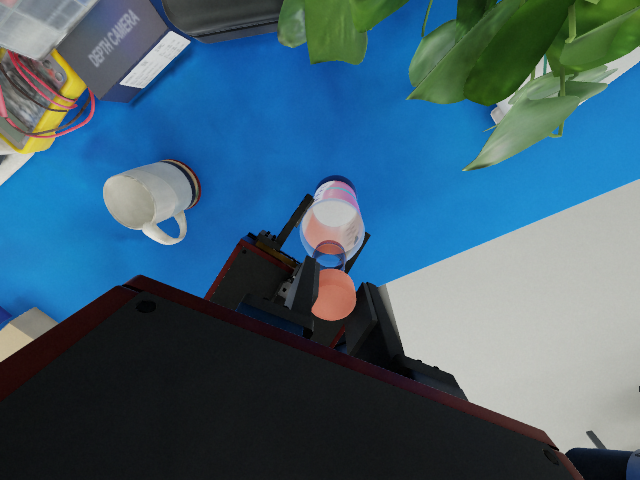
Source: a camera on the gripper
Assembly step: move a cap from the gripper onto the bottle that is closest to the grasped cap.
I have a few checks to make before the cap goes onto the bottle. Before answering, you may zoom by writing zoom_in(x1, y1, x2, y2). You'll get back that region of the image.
zoom_in(260, 210, 380, 330)
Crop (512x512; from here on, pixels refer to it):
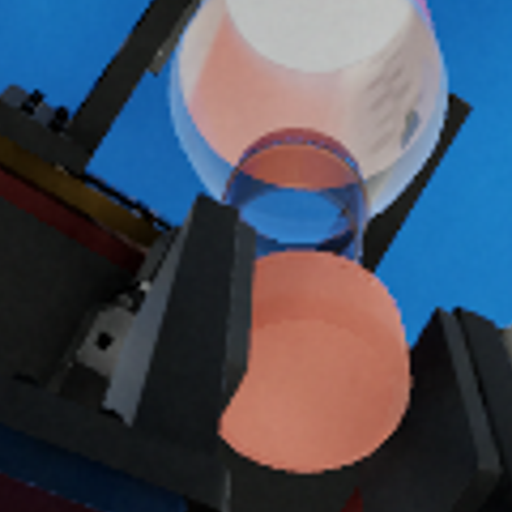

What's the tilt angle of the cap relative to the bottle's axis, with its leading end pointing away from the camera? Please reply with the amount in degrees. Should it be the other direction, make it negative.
2

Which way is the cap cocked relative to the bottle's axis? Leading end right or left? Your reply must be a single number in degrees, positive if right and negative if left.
-1

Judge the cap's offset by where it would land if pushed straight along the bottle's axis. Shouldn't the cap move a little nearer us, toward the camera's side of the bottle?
No

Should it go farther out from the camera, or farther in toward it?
Farther out from the camera, 5 mm.

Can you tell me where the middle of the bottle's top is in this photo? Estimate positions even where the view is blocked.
(292, 244)

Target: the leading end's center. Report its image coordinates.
(304, 332)

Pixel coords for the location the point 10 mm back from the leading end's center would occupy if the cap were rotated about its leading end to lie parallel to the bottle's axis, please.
(301, 374)

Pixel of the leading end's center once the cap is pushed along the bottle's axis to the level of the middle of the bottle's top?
(311, 222)

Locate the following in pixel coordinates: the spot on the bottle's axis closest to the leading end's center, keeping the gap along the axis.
(281, 357)
